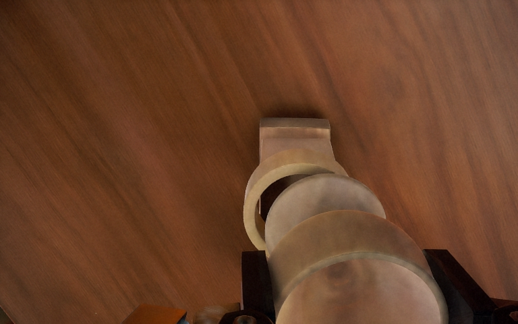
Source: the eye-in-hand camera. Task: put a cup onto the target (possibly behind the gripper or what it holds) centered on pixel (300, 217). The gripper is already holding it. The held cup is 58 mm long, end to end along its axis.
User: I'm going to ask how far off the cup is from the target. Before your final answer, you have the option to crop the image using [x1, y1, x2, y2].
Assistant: [190, 64, 450, 324]
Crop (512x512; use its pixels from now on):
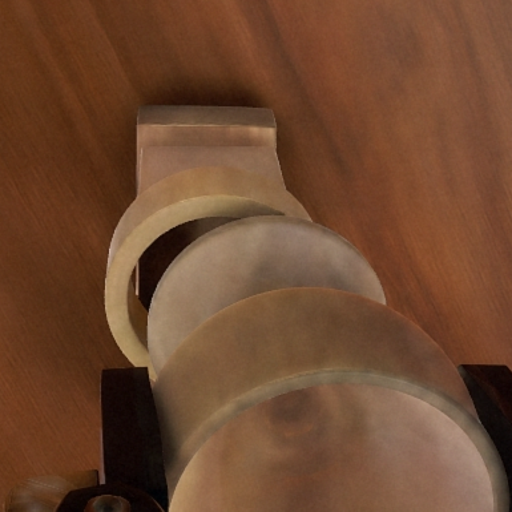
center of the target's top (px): [218, 301]
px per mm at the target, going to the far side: 5.0
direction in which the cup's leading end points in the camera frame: [-0.04, -0.35, 0.93]
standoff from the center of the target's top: 3.5 mm
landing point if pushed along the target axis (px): [263, 312]
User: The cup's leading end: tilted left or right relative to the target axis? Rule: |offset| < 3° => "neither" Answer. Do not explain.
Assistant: left
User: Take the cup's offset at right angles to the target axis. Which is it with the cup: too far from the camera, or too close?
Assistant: Too far from the camera, 3.4 mm.
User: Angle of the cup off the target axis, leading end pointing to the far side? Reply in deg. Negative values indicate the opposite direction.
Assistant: 1
